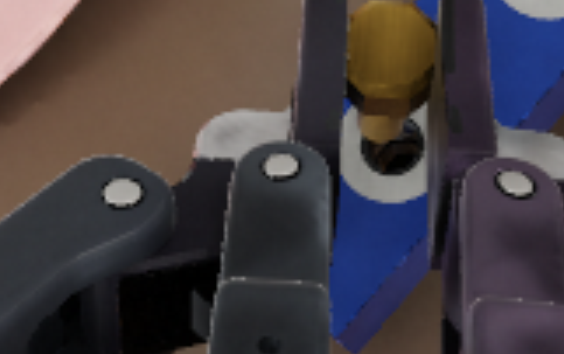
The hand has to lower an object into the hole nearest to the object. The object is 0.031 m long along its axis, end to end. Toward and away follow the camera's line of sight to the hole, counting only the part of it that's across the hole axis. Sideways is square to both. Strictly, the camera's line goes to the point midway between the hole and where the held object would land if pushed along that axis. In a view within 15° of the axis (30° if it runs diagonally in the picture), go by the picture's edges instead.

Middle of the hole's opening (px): x=392, y=144
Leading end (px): x=379, y=124
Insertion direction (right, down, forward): [0.22, 0.38, 0.90]
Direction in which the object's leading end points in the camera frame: [0.02, 0.47, 0.88]
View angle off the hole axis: 18.0°
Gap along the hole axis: 12.4 mm
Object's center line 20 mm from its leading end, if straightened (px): x=360, y=87
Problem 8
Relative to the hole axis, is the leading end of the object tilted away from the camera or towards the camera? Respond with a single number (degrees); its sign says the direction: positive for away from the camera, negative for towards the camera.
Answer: -0.2
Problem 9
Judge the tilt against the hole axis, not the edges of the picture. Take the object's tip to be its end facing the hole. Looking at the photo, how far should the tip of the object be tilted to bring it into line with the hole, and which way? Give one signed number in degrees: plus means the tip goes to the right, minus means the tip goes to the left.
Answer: 12.7°
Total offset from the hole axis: 0.4 mm
